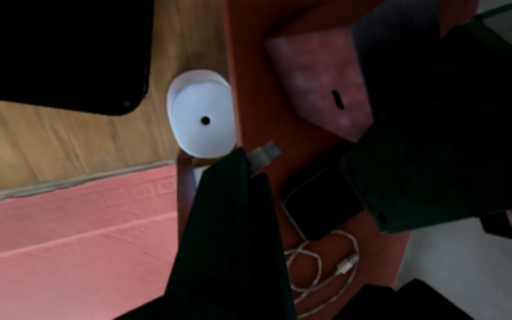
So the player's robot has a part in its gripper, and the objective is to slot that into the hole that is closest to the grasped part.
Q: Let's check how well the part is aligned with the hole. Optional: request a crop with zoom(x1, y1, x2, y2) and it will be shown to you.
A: zoom(210, 50, 390, 230)
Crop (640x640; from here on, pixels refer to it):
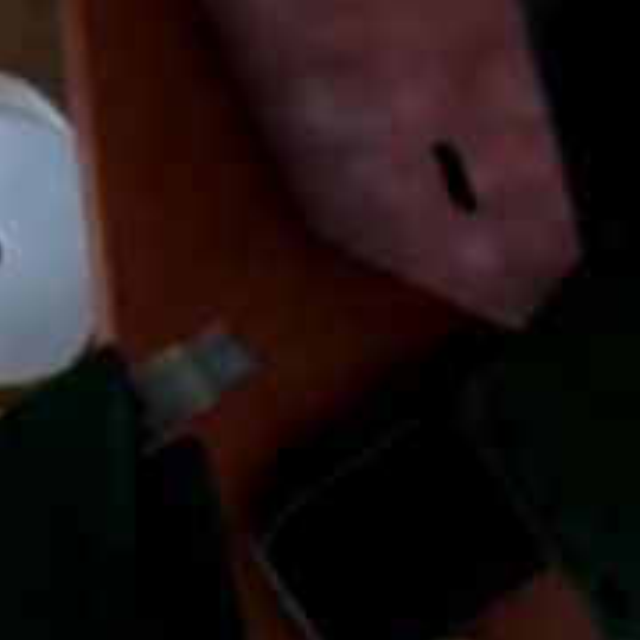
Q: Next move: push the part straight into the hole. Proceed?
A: Not yet. Tilt the part's rear end 13.0° towards the camera, pivoting on its leading end. Move the part 1.8 mm up in the image and 4.5 mm away from the camera. Then slide it straight in.
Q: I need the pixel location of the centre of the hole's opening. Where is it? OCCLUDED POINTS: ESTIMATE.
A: [455, 177]
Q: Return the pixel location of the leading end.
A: [238, 341]
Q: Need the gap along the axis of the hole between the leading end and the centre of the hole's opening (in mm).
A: 39.7
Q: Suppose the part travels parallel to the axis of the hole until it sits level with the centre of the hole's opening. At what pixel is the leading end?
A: [475, 179]
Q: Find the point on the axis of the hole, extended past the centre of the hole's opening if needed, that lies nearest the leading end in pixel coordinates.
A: [227, 334]
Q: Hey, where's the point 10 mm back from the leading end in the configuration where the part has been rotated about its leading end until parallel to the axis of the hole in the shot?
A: [178, 383]
